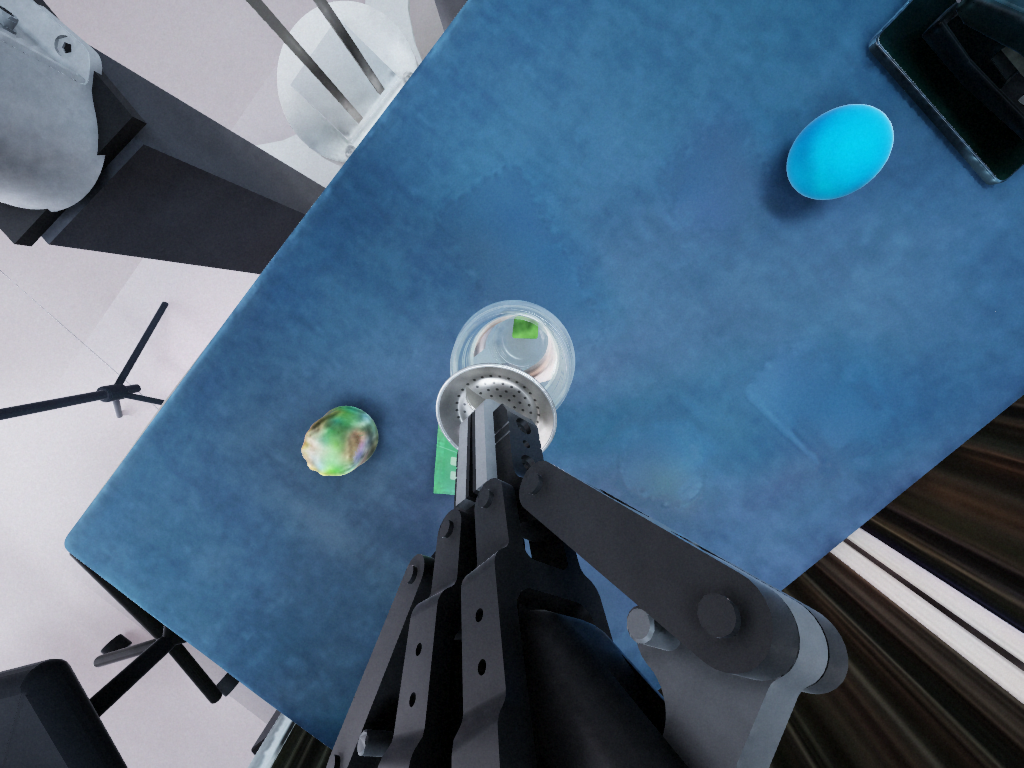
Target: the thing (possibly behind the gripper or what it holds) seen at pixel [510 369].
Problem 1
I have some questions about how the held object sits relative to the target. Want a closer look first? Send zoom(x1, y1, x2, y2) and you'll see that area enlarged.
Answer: zoom(400, 250, 630, 480)
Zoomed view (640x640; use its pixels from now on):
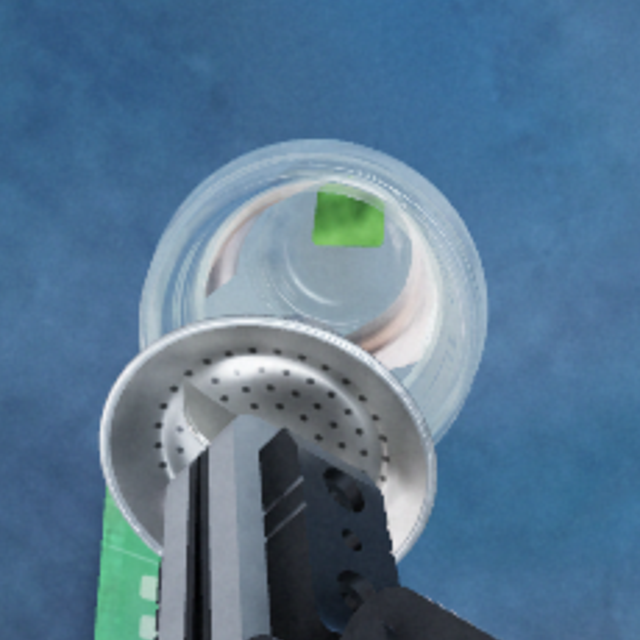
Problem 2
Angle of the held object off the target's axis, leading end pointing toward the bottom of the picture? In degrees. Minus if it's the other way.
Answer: -19
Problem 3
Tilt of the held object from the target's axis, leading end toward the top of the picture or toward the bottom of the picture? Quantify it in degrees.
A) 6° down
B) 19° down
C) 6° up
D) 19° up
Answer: D
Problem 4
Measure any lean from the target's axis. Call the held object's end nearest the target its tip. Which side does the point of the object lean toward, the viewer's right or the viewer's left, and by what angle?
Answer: The viewer's right, 6°
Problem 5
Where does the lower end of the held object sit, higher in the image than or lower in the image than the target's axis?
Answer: Lower
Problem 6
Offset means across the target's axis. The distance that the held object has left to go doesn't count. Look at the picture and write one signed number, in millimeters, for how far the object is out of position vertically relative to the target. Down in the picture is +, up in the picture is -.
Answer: +5.2 mm
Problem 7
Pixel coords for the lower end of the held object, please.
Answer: (296, 372)
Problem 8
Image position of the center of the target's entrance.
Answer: (308, 333)
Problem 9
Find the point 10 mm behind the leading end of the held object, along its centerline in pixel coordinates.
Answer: (285, 405)
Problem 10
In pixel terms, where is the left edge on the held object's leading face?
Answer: (230, 368)
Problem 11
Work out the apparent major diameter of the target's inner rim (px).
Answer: 305
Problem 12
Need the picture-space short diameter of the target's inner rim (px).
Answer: 299
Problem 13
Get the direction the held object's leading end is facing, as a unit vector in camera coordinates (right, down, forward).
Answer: [0.15, -0.49, 0.86]
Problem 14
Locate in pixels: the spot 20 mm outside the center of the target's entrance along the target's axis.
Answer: (301, 353)
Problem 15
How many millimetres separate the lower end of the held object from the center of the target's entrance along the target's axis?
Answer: Can't tell exactly when looking along the axis: about 1 to 20 mm. A side view would help.
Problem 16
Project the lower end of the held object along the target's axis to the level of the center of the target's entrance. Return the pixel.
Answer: (298, 365)
